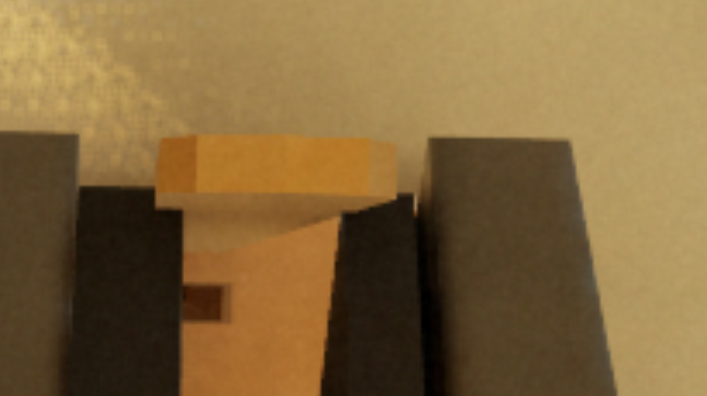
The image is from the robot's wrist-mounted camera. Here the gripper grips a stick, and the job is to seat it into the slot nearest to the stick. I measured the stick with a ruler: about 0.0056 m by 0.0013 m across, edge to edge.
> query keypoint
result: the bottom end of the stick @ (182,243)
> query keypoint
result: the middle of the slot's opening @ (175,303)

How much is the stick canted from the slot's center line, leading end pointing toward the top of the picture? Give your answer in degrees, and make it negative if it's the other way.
-4

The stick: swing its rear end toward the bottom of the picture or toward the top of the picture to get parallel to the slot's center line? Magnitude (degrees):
4 deg down

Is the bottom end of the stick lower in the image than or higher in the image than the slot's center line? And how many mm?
4.4 mm higher

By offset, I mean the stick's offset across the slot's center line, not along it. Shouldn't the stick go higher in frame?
No

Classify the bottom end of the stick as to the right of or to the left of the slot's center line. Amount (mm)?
0.2 mm right

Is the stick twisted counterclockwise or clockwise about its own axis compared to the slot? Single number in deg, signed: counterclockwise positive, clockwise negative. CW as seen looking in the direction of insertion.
0

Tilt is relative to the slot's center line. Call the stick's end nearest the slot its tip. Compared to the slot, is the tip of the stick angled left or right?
Right.

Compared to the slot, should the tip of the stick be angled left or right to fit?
Left.
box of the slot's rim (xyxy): [127, 285, 222, 321]
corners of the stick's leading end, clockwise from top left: (150,233), (214,234), (214,252), (150,251)
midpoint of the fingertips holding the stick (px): (237,387)
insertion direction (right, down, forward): [-0.21, 0.04, 0.98]
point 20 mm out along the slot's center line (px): (217,328)
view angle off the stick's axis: 1 deg
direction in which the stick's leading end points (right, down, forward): [-0.09, 0.11, 0.99]
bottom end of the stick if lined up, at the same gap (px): (179,306)
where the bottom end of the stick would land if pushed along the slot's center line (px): (178,241)
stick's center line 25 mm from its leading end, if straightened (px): (238,267)
